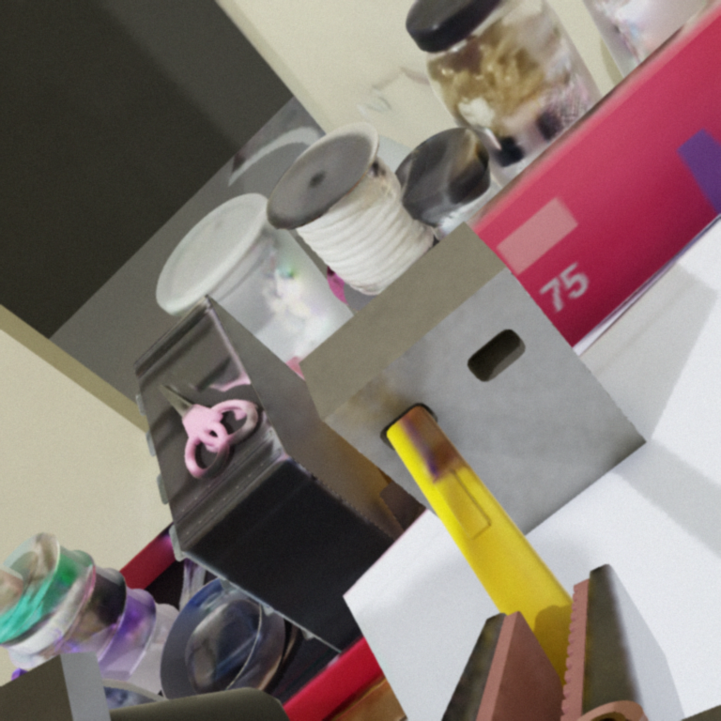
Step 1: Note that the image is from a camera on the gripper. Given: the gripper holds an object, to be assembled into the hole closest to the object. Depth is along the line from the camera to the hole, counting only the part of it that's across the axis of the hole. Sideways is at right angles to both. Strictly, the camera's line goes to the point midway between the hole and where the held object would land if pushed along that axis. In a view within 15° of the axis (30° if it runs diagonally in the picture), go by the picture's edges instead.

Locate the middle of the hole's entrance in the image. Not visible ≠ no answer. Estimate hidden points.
[409, 427]
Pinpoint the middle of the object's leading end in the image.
[407, 424]
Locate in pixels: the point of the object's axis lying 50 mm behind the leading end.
[475, 519]
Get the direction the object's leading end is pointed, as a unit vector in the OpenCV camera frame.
[-0.28, -0.39, 0.88]
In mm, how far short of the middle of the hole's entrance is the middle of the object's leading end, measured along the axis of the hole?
2.6 mm
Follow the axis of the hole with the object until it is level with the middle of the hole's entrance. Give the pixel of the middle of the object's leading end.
[404, 419]
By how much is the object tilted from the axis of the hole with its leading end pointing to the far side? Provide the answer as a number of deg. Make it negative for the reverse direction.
7
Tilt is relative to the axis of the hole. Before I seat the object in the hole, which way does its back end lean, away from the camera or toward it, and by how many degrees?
Toward the camera, by 7 degrees.
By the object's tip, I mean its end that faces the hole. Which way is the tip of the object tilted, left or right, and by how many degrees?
Left, 4 degrees
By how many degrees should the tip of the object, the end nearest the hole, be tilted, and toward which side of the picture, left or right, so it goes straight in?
4° to the right
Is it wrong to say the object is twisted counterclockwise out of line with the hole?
Yes
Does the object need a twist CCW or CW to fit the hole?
It needs a 3° twist CCW.
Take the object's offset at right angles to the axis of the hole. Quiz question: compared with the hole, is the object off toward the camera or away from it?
Toward it
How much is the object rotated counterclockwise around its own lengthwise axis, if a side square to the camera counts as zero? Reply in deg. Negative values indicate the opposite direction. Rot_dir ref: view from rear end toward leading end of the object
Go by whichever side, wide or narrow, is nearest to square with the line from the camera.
6
